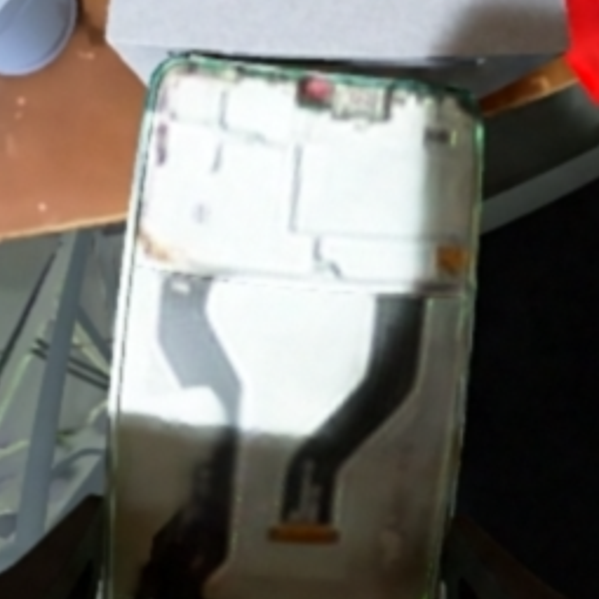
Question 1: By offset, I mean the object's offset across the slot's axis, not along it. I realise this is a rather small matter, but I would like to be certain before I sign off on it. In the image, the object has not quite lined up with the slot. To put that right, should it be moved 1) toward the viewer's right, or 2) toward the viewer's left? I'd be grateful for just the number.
1

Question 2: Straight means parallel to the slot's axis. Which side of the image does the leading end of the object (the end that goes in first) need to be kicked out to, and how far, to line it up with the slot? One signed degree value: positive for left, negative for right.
5°
